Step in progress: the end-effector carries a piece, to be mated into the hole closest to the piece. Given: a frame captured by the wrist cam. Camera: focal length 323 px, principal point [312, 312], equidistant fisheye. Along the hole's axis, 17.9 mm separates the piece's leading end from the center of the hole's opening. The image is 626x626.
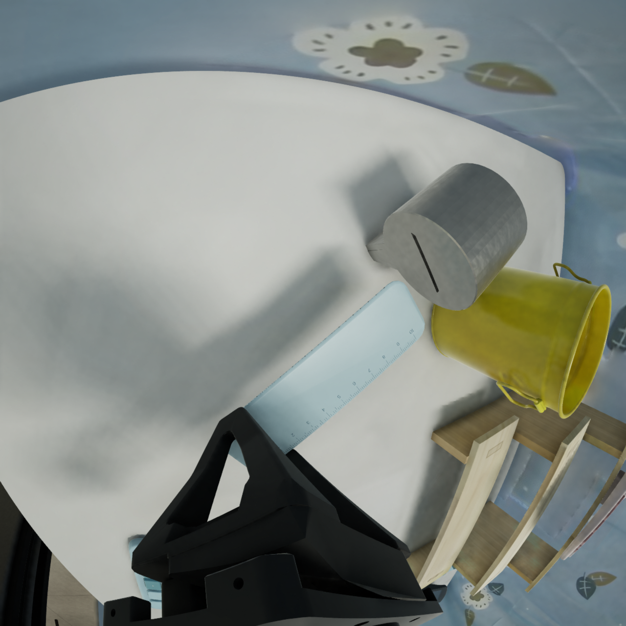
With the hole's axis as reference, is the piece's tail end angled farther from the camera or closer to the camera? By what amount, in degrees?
Farther, 4°
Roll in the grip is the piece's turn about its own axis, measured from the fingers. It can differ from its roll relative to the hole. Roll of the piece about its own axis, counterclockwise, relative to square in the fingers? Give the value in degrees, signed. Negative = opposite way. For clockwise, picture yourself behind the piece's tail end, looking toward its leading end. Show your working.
Across its leading end, its midline runs from [403, 280] to [426, 324]
Square in the fingers, that would run from [404, 280] to [426, 323]
So it's rolled about 2° counterclockwise
So: 2
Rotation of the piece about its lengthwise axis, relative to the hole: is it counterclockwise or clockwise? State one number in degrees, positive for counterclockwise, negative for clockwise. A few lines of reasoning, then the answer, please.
Across its leading end, its midline runs from [403, 280] to [426, 324]
Matched to the hole, that would run from [404, 280] to [425, 323]
So it's rolled about 2° counterclockwise
So: 2
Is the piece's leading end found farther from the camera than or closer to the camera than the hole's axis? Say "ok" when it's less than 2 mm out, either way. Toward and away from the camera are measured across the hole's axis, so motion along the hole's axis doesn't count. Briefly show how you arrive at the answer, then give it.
Leading end at [416, 303], hole at [426, 264]
Gap along the axis ≈ 17.9 mm
Pushed straight in, it lands at [437, 282]
Its miss has a component of 4.4 px farther from the camera
Scale that way ≈ 0.96 px/mm
Offset = 4.4 / 0.96 = 4.6 mm
So: Farther
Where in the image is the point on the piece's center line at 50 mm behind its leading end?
[342, 369]
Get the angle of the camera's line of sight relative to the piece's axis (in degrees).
69°
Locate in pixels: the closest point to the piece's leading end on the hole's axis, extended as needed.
[404, 285]
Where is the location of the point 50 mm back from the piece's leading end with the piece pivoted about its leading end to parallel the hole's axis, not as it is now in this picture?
[345, 370]
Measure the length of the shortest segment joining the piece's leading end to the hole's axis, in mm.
11.5 mm
